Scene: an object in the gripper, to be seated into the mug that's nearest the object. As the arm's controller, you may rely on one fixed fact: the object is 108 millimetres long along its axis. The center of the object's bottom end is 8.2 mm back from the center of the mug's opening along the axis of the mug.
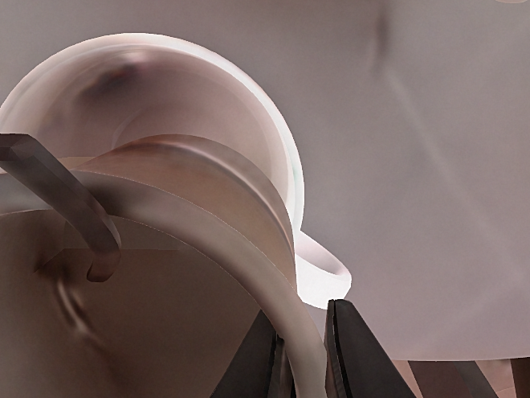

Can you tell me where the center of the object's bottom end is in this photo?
x=178, y=247

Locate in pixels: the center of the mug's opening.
x=144, y=197

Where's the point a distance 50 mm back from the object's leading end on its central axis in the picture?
x=132, y=326

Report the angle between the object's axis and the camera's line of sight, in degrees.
23°

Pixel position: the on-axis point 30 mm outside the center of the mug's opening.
x=116, y=225

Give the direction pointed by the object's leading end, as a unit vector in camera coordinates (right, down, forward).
[-0.03, -0.20, 0.98]

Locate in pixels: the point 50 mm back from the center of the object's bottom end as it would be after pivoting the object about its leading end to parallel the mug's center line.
x=136, y=324

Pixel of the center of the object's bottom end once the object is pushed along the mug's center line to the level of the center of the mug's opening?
x=183, y=239

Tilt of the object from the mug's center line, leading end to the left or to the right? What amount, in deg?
right, 1°

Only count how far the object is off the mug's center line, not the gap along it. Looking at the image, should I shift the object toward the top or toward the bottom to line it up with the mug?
Shift it toward the top of the image.
